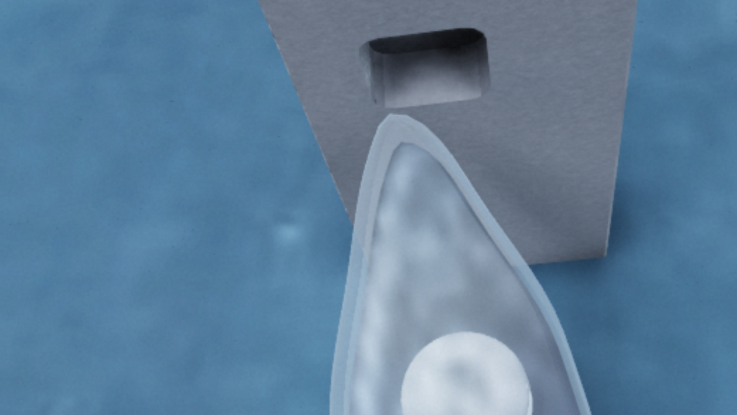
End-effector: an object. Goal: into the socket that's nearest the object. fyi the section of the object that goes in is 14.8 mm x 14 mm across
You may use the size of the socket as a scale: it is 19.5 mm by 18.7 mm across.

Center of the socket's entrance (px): (426, 70)
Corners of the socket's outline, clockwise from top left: (354, 41), (485, 24), (492, 96), (374, 110)
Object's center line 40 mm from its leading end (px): (449, 379)
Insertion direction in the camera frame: [-0.04, -0.87, 0.49]
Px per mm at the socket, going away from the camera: 3.8
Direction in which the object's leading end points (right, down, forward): [-0.16, -0.86, 0.48]
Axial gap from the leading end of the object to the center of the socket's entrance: 8.7 mm
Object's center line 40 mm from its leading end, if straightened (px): (414, 382)
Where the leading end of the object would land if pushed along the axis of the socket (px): (398, 83)
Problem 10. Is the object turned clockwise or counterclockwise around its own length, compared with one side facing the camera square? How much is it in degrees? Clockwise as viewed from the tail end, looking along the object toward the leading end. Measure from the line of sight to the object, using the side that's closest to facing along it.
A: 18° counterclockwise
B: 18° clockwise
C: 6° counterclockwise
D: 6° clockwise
C
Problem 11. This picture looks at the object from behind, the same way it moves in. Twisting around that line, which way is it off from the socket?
Counterclockwise.
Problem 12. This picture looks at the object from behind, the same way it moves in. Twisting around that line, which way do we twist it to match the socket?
Clockwise.
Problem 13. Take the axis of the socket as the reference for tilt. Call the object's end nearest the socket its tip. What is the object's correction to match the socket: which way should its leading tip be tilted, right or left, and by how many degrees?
Right, 7 degrees
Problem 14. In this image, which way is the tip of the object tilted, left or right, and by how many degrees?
Left, 7 degrees
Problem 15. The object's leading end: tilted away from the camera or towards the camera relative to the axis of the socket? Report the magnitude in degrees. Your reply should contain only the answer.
Towards, 1°
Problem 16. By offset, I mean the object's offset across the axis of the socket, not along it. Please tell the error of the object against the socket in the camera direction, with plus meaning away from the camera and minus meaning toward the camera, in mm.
+3.0 mm
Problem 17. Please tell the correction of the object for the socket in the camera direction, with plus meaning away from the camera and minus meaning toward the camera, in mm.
-3.0 mm
